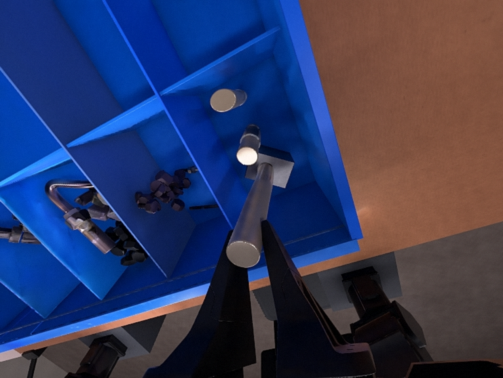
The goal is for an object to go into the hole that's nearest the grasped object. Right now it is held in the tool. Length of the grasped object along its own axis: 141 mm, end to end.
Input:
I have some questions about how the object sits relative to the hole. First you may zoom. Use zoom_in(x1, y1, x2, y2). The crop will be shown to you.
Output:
zoom_in(230, 120, 330, 220)
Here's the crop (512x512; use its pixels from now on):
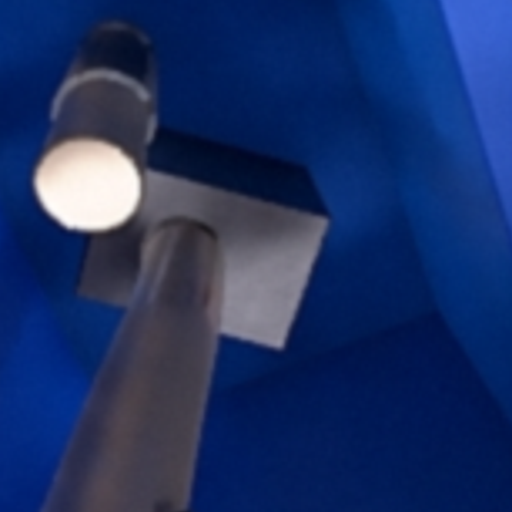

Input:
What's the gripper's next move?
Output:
Swing the object's back end 6 degrees right, pivoting on its leading end. Move the object 1 mm left and 4 mm away from the camera. Then push it straight in.

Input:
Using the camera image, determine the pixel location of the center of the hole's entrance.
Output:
(181, 255)

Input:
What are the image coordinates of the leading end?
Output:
(185, 260)

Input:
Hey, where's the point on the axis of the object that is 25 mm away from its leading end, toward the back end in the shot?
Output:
(174, 299)

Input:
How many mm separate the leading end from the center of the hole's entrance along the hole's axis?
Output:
16 mm

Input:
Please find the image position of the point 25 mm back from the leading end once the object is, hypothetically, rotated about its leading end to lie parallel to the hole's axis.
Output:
(188, 302)

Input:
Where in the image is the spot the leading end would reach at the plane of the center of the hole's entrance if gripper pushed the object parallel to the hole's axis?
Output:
(184, 238)
